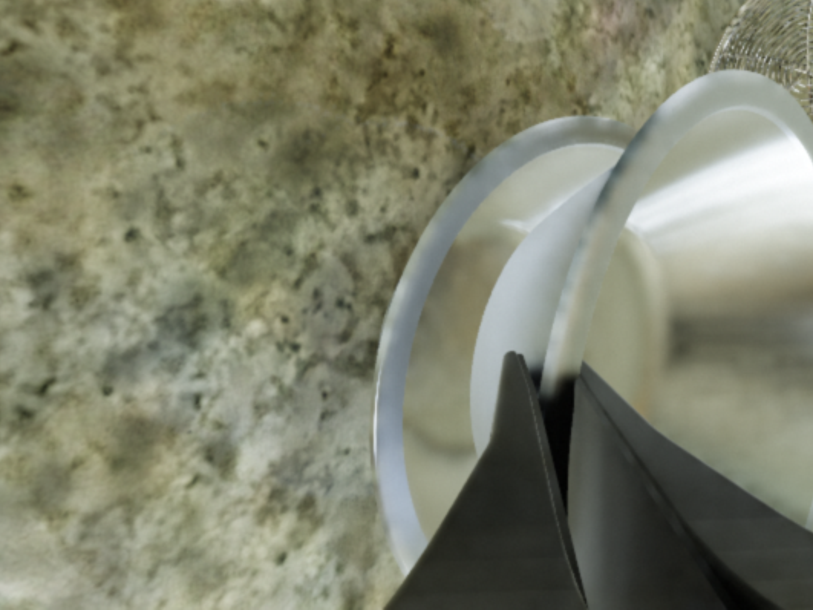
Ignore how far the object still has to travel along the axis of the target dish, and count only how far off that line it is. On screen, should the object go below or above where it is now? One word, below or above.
below
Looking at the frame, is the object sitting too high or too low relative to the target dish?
Too high
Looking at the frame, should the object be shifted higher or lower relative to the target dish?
Lower
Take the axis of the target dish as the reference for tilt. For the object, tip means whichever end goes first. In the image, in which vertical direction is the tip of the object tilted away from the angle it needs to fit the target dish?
Down
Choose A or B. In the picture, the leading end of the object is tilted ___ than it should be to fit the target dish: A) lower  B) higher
A
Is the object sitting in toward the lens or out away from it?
in
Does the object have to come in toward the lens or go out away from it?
out
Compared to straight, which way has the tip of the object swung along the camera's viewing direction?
Toward the camera
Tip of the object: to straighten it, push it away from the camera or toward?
Away
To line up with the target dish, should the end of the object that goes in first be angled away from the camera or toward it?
away
